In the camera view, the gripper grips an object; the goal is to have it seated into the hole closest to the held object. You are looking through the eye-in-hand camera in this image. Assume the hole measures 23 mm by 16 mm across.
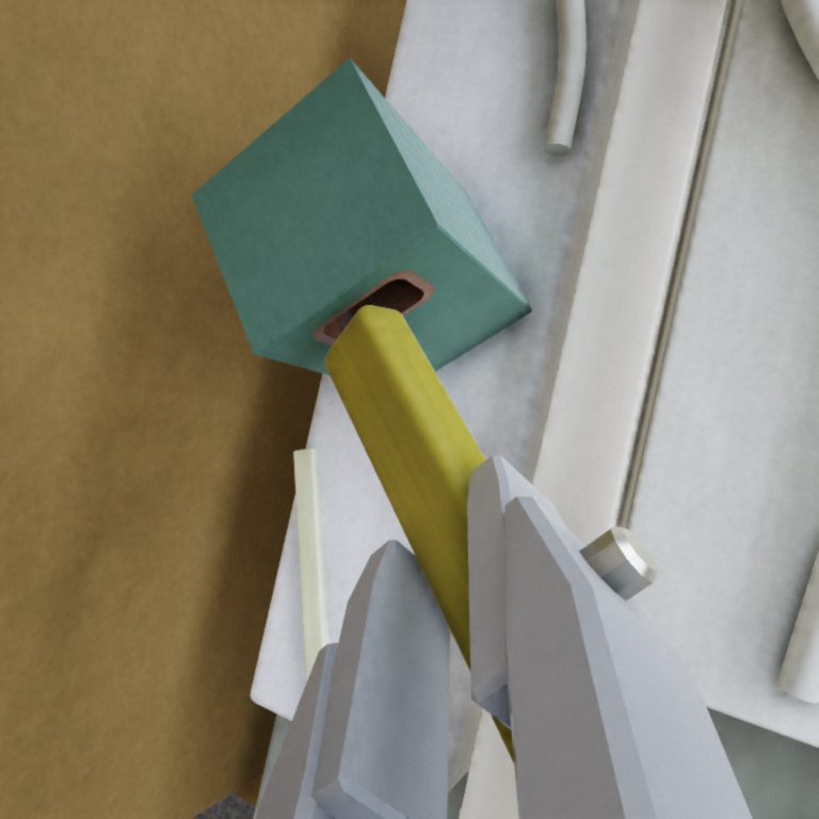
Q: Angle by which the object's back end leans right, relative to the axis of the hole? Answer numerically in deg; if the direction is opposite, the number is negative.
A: 3
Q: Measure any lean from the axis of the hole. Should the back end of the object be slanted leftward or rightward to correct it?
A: It should be slanted leftward.
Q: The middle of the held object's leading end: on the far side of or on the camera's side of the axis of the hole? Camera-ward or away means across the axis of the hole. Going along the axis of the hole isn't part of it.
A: camera's side
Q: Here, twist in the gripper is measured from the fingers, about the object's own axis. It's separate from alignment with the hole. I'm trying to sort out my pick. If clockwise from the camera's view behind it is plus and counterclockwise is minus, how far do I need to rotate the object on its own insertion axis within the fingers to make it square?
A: 13°
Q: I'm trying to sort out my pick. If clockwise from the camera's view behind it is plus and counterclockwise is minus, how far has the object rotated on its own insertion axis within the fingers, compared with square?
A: -13°
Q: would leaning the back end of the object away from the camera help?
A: yes
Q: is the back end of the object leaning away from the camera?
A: no
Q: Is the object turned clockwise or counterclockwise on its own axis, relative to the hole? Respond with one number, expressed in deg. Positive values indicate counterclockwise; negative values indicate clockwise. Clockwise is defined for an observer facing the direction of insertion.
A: 19
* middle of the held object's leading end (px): (359, 332)
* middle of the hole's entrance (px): (374, 312)
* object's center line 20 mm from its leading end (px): (396, 403)
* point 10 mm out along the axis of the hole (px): (391, 349)
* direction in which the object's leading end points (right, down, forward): [-0.41, -0.78, 0.48]
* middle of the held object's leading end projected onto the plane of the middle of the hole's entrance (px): (348, 309)
